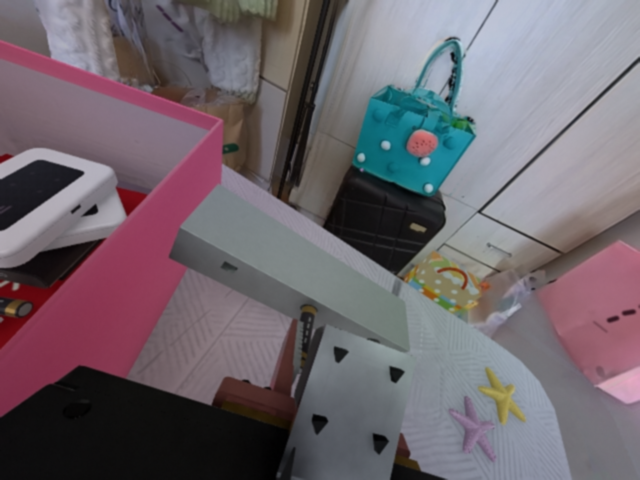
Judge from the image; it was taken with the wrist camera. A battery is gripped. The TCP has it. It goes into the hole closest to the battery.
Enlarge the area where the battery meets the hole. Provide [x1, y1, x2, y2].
[250, 260, 350, 360]
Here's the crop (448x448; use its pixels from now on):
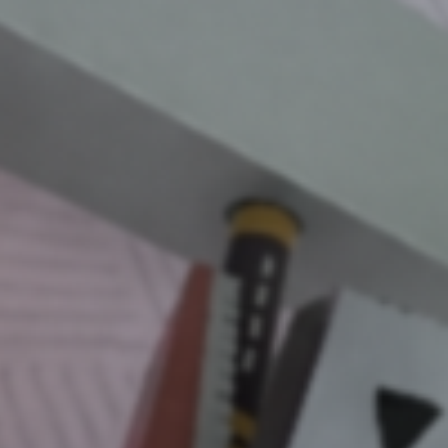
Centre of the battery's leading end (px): (266, 218)
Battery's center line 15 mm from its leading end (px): (249, 300)
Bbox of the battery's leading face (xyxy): [235, 198, 297, 237]
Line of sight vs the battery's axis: 55 degrees
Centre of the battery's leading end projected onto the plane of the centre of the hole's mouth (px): (269, 206)
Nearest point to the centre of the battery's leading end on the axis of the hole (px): (261, 232)
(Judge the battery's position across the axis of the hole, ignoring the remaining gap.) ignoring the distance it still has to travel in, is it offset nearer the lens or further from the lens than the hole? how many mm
nearer the lens, 5 mm
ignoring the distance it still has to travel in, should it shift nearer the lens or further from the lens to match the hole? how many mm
further from the lens, 5 mm
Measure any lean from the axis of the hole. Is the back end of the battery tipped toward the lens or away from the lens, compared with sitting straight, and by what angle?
Toward the lens, 7°
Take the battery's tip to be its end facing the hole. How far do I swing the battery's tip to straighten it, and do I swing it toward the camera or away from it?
7°, toward the camera
